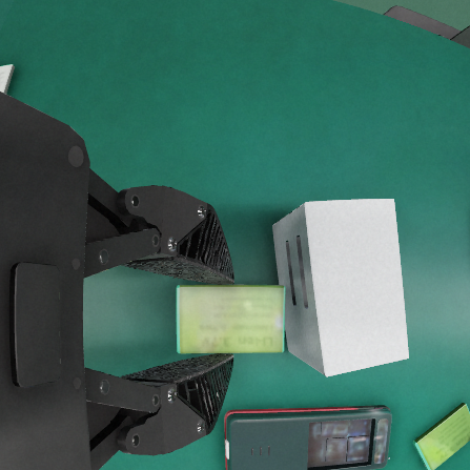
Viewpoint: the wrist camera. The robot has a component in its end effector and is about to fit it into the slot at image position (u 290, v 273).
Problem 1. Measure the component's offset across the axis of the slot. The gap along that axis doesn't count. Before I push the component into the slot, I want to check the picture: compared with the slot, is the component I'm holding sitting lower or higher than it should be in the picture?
lower
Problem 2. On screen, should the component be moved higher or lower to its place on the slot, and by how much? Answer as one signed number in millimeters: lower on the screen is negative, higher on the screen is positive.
+23.6 mm
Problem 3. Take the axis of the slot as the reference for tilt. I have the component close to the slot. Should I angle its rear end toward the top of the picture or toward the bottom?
Bottom
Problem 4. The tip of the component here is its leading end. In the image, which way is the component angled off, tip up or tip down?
Tip down
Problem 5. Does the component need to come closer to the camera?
No.
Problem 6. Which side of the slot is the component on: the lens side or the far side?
the lens side
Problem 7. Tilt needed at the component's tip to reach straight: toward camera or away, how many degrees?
Away, 6.8°
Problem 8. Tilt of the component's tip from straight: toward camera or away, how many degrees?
Toward, 6.8°
